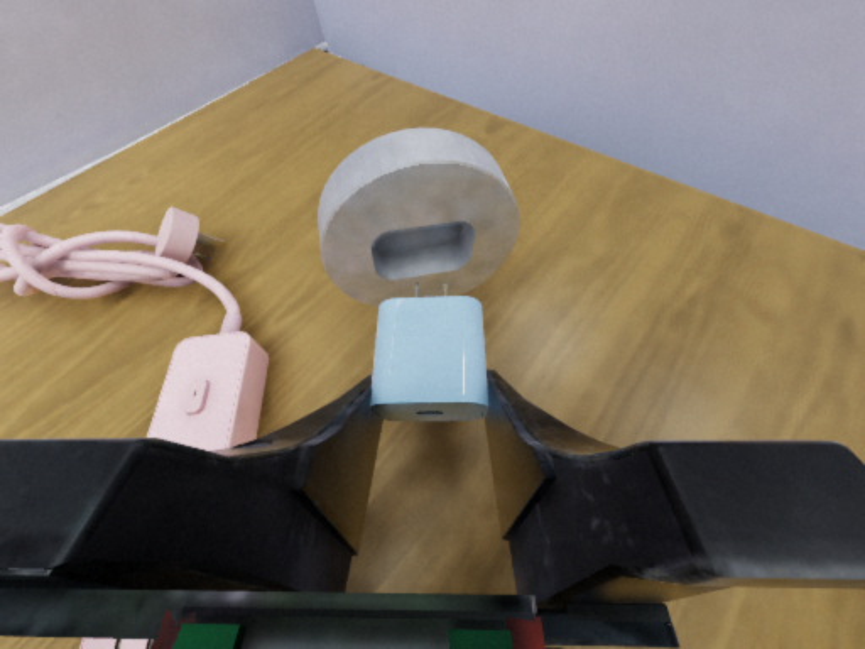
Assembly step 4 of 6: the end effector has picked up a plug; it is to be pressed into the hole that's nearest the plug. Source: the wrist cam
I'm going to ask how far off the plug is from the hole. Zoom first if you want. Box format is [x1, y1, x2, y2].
[260, 160, 560, 460]
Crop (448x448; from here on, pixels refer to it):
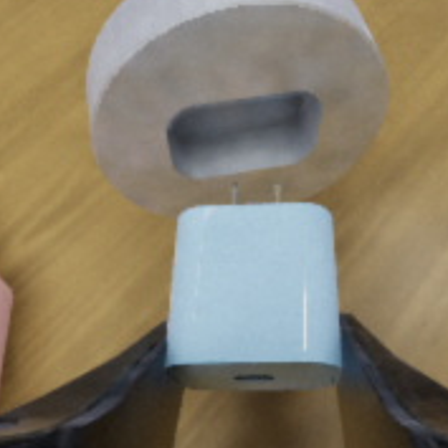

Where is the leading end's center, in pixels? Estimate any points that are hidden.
(256, 184)

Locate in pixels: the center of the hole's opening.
(245, 138)

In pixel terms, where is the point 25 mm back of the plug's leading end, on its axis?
(255, 257)

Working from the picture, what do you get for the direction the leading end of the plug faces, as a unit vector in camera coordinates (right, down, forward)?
[0.01, -0.88, 0.48]

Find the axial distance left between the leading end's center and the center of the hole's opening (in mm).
16.7

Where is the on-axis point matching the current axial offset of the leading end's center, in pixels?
(257, 179)

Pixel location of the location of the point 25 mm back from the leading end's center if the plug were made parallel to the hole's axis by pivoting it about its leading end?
(275, 254)

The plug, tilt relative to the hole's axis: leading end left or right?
Right

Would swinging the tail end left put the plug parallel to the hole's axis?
No

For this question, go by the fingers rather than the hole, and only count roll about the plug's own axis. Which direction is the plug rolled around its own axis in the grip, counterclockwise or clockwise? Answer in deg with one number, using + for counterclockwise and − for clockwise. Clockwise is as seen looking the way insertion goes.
1.8

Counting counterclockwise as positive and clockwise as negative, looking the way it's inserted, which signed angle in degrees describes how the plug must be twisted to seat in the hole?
-5.9°

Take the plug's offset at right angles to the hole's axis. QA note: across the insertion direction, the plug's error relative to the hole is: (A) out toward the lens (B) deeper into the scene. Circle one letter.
B
